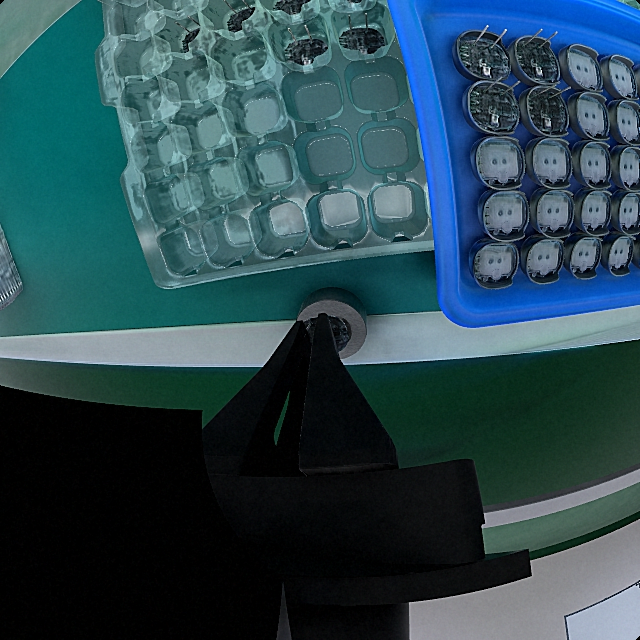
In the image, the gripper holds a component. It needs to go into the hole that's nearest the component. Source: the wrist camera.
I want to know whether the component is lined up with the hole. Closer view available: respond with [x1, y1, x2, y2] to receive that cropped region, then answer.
[240, 190, 410, 360]
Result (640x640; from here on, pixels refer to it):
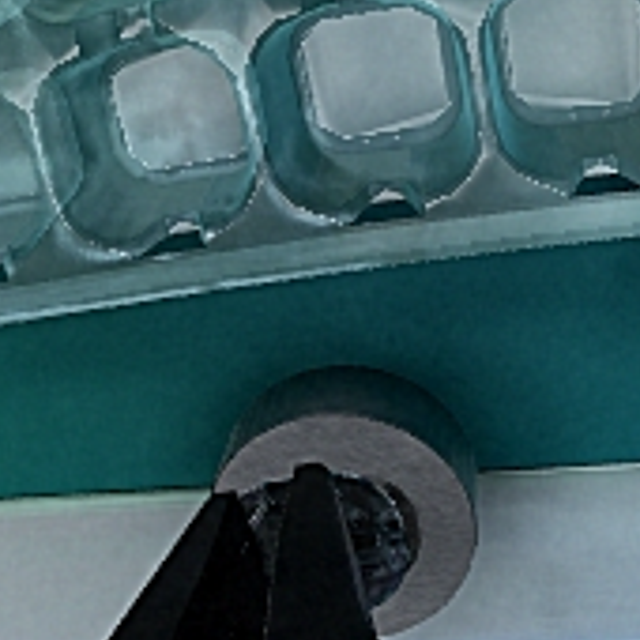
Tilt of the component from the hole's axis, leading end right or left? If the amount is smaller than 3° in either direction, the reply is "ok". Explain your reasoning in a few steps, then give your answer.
Leading end at x=312, y=548
10 mm back along its center line: x=305, y=585
If it were straight, that would be at x=303, y=593
The difference has a component of 0.5 px right
At about 8.18 px/mm, that's 0.5 / 8.18 = 0.1 mm
Its tail end leans asin(0.1 / 10) = 1° that way, so its leading end points left
Answer: ok
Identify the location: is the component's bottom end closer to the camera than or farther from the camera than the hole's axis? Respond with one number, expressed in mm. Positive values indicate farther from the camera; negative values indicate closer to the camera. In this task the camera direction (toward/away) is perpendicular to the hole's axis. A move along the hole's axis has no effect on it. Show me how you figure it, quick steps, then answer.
Leading end at x=312, y=548, hole at x=340, y=535
Gap along the axis ≈ 37.8 mm
Pushed straight in, it lands at x=339, y=415
Its miss has a component of 117.3 px closer to the camera
Scale that way ≈ 5.31 px/mm
Offset = 117.3 / 5.31 = 22.1 mm
Answer: -22.1
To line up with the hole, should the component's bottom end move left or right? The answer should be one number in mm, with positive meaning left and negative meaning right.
-3.6
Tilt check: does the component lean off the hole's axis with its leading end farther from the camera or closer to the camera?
farther
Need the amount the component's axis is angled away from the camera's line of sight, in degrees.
27°
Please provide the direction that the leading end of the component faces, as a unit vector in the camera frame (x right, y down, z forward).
[0.10, -0.40, 0.91]
